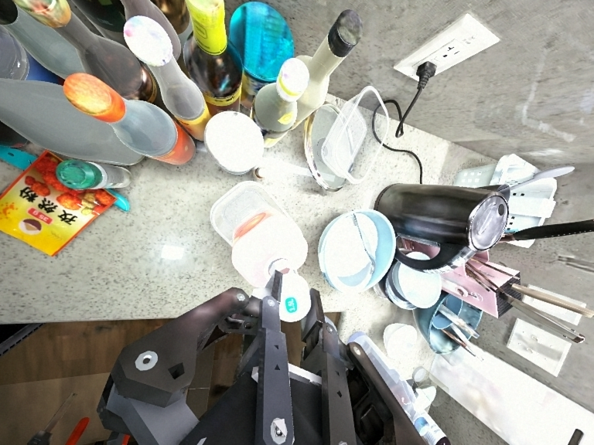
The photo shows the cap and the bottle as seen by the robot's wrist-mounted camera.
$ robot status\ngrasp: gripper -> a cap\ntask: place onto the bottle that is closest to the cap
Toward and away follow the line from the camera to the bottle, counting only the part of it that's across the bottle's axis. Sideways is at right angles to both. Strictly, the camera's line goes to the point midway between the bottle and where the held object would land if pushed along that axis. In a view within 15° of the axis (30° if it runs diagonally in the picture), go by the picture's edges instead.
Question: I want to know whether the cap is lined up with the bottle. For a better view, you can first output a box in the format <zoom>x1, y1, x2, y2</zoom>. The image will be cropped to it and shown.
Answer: <zoom>240, 250, 340, 350</zoom>
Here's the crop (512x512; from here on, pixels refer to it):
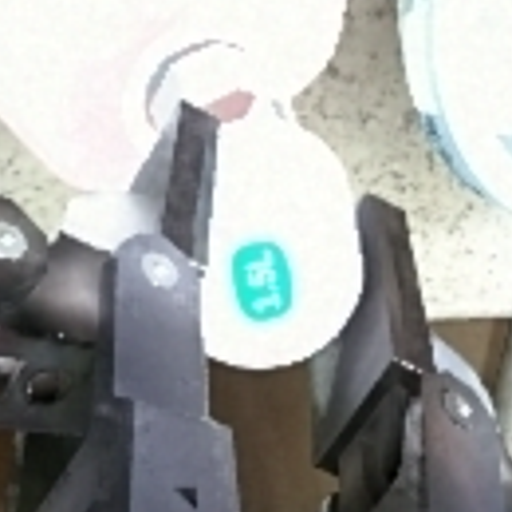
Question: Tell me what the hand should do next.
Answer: Swing the cap's rear end 11.8° right and 7.7° away from the camera, pivoting on its leading end. Move the cap 1.7 mm right and 2.2 mm towards the camera. Then guide it straight on.
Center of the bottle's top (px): [236, 145]
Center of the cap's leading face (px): [256, 205]
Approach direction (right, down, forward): [-0.31, -0.20, 0.93]
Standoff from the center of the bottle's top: 15.5 mm
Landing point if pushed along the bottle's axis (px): [233, 159]
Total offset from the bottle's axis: 2.7 mm
